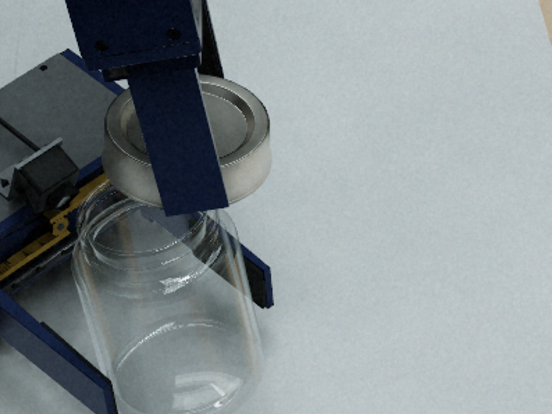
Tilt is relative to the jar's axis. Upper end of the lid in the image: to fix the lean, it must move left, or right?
left
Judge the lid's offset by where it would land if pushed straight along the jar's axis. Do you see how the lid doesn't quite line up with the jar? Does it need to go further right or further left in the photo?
It needs to go further left.
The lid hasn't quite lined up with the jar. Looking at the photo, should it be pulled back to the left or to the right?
It should be pulled back to the left.
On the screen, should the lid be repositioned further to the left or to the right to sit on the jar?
It should be repositioned further to the left.
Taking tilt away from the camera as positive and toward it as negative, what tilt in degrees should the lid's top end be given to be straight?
+2°
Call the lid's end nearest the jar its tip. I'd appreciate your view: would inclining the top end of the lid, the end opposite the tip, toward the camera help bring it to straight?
No
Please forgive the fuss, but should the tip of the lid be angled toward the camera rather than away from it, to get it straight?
Yes
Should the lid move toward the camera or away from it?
toward
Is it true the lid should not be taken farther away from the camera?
Yes
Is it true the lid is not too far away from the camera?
No
